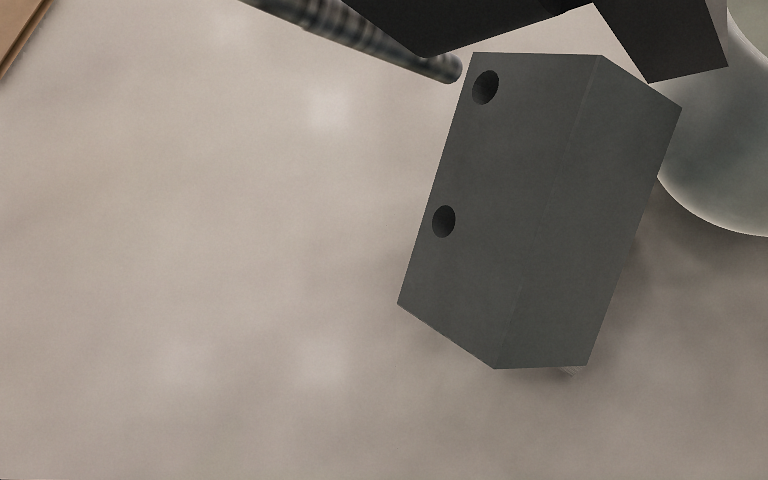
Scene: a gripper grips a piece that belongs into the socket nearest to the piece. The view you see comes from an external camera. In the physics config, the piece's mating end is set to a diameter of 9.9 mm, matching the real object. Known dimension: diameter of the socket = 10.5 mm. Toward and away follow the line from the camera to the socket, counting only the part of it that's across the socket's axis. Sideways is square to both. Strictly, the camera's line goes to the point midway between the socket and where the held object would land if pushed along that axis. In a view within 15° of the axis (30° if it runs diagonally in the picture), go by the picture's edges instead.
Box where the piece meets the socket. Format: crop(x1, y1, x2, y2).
crop(340, 0, 520, 180)
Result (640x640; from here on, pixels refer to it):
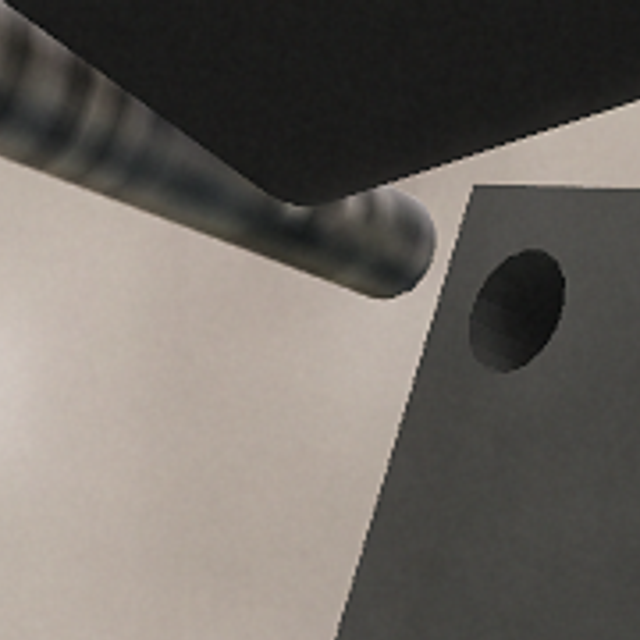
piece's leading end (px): (407, 254)
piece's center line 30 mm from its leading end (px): (110, 123)
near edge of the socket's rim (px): (555, 330)
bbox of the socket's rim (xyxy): [468, 249, 564, 372]
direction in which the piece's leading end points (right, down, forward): [0.80, 0.13, 0.58]
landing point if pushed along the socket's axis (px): (499, 297)
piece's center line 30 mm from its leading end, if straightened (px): (120, 121)

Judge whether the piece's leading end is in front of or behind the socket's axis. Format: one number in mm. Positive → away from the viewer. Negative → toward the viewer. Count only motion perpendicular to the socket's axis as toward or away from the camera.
+2.6

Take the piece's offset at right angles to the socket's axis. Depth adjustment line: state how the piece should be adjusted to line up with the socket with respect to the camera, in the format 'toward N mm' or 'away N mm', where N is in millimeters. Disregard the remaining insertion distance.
toward 2.6 mm

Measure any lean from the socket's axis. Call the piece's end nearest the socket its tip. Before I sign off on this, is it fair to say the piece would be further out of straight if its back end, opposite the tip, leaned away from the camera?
Yes
